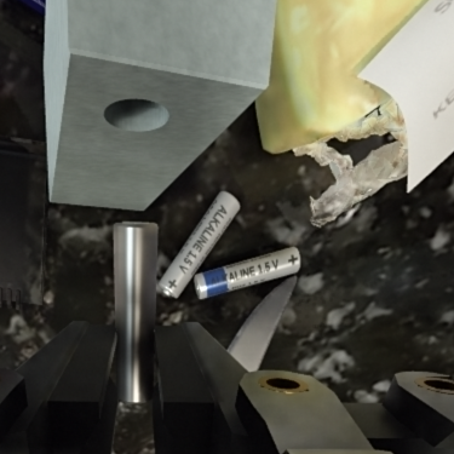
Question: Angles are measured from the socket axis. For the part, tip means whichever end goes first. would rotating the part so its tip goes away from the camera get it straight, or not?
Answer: yes
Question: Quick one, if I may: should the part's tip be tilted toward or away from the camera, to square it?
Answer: Away
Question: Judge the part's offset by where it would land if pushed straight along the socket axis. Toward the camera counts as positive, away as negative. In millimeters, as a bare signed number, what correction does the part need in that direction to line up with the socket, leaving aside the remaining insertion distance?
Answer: -7
